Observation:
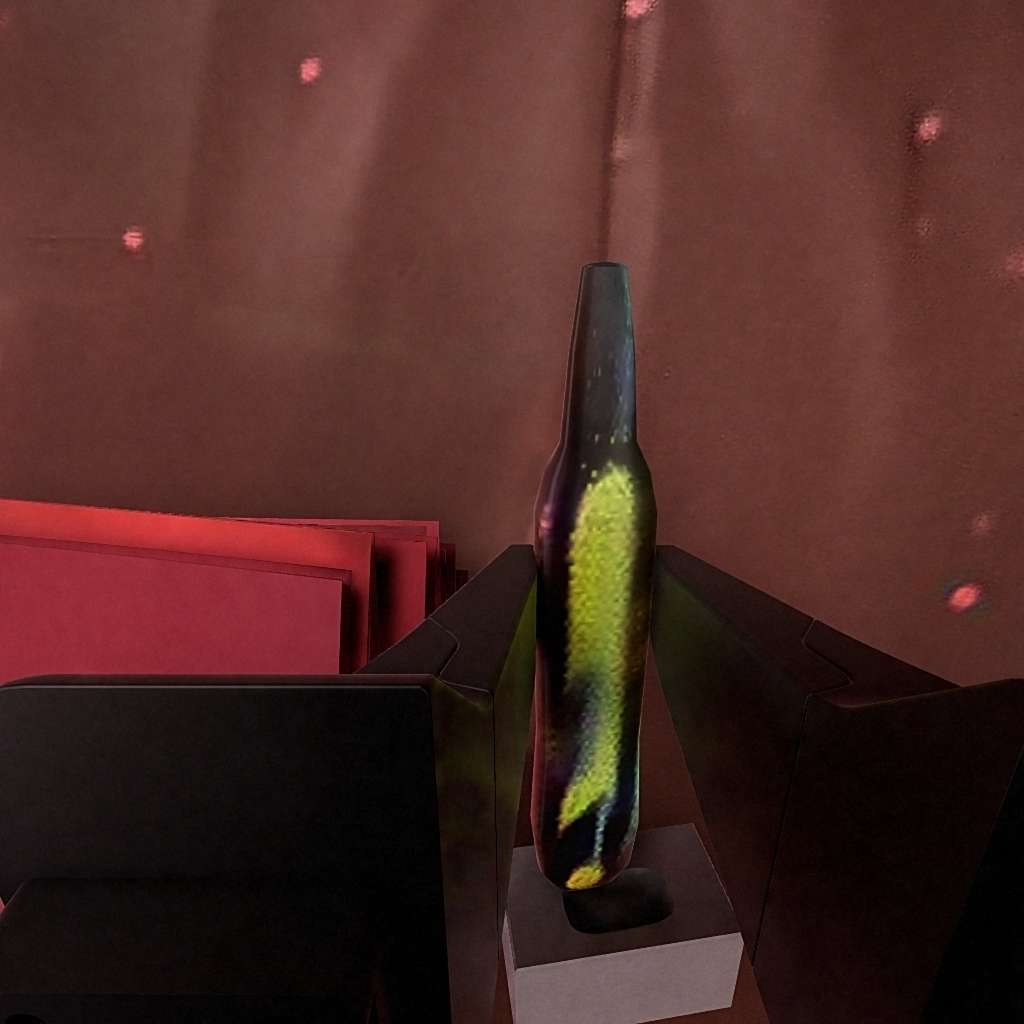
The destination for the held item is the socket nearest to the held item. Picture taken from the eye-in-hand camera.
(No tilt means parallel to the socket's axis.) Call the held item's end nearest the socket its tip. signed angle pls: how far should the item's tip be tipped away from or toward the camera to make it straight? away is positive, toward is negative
+4°

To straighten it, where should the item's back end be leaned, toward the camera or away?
It should be leaned toward the camera.

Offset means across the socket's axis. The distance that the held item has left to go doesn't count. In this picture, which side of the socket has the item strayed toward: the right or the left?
It has strayed toward the left.

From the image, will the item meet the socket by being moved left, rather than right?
No

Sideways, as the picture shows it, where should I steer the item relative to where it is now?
Further right
